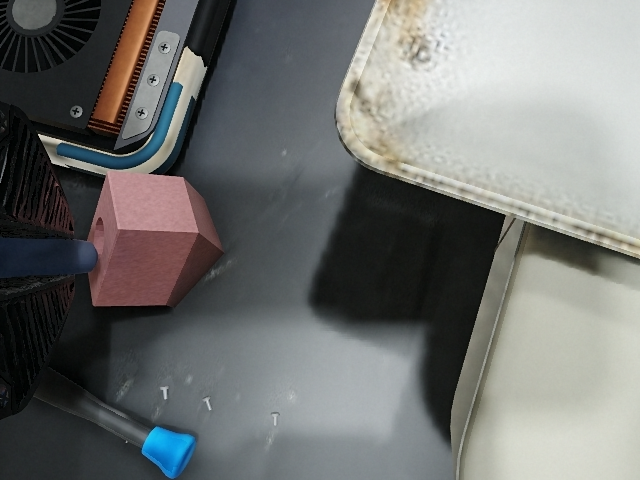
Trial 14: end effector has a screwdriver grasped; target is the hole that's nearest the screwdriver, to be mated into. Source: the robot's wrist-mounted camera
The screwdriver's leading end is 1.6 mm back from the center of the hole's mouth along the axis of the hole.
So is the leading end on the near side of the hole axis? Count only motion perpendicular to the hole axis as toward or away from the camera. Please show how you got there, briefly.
Leading end at (95, 256), hole at (99, 238)
Gap along the axis ≈ 1.6 mm
Pushed straight in, it lands at (100, 257)
Its miss has a component of 2.2 px to the near side
Scale that way ≈ 0.77 px/mm
Offset = 2.2 / 0.77 = 2.9 mm
Final answer: Yes

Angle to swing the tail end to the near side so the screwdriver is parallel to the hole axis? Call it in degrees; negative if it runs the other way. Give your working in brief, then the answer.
If it were straight, the screwdriver would be seen about 77° from end-on
It's seen about 65° from end-on
Its tail end leans 77 - 65 = 12° to the near side, so its leading end points to the far side
Final answer: -12

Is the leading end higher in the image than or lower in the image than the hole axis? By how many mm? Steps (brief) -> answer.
Leading end at (95, 256), hole at (99, 238)
Gap along the axis ≈ 1.6 mm
Pushed straight in, it lands at (100, 257)
Its miss has a component of 18.8 px toward the bottom of the picture
Scale that way ≈ 3.27 px/mm
Offset = 18.8 / 3.27 = 5.7 mm
Final answer: Lower, 5.7 mm

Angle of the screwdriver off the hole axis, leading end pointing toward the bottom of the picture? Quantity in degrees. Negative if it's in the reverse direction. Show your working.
Leading end at (95, 256)
20 mm back along its center line: (27, 256)
If it were straight, that would be at (23, 255)
The difference has a component of 0.9 px toward the bottom of the picture
At about 3.52 px/mm, that's 0.9 / 3.52 = 0.3 mm
Its tail end leans asin(0.3 / 20) = 1° that way, so its leading end points toward the top of the picture
Final answer: -1
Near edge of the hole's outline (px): (104, 238)
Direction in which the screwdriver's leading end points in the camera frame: [0.72, 0.02, 0.69]
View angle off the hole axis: 77 degrees
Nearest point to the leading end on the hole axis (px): (93, 238)
